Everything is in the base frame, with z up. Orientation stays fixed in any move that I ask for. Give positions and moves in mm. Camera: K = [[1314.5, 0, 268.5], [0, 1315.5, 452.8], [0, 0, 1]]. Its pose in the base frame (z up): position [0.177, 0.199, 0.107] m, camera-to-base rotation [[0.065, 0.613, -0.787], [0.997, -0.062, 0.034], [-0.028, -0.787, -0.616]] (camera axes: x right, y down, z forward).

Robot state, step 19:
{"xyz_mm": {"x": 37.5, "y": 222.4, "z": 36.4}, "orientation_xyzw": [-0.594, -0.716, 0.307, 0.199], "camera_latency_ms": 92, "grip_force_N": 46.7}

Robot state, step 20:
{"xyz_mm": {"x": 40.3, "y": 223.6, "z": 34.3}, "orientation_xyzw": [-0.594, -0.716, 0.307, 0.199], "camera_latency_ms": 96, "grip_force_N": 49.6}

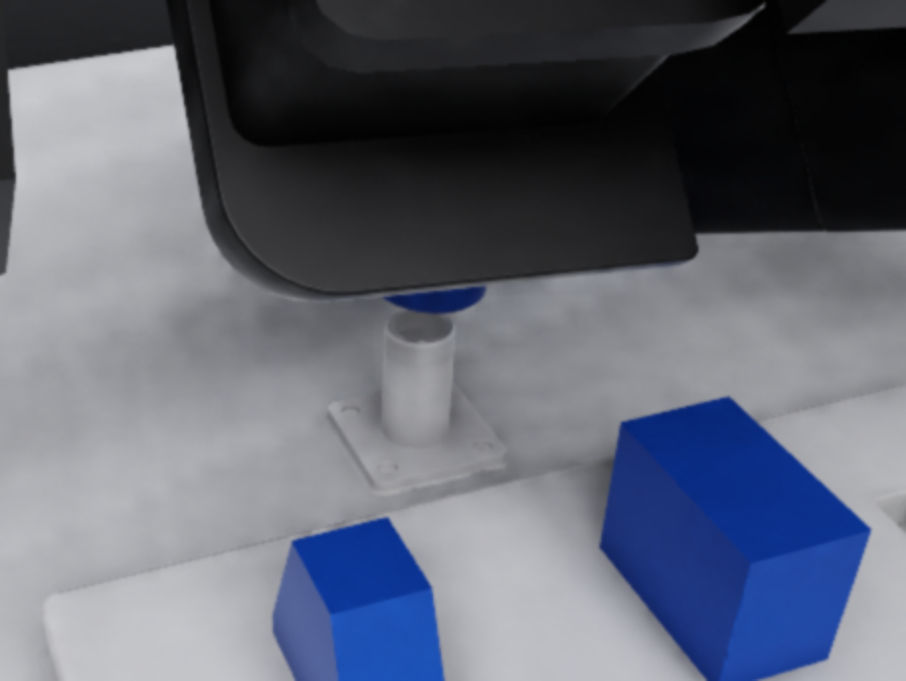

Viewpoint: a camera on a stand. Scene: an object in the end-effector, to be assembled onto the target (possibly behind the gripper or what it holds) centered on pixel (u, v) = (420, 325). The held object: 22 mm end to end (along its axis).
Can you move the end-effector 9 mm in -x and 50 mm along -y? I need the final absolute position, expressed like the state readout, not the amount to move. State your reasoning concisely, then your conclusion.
Now at {"x": 40.3, "y": 223.6, "z": 34.3}
Move by {"x": -9.0, "y": -50.0, "z": 0.0}
x: 40.3 - 9.0 = 31.3
y: 223.6 - 50.0 = 173.6
z: 34.3 + 0.0 = 34.3
Answer: {"x": 31.3, "y": 173.6, "z": 34.3}
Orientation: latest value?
[-0.594, -0.716, 0.307, 0.199]
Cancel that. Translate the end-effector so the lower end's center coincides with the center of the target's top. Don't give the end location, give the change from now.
{"x": 4.8, "y": -1.4, "z": -2.8}
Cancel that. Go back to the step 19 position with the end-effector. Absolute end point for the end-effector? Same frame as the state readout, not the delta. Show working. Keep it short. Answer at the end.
Now at {"x": 40.3, "y": 223.6, "z": 34.3}
Move by {"x": -2.8, "y": -1.2, "z": 2.1}
x: 40.3 - 2.8 = 37.5
y: 223.6 - 1.2 = 222.4
z: 34.3 + 2.1 = 36.4
Answer: {"x": 37.5, "y": 222.4, "z": 36.4}
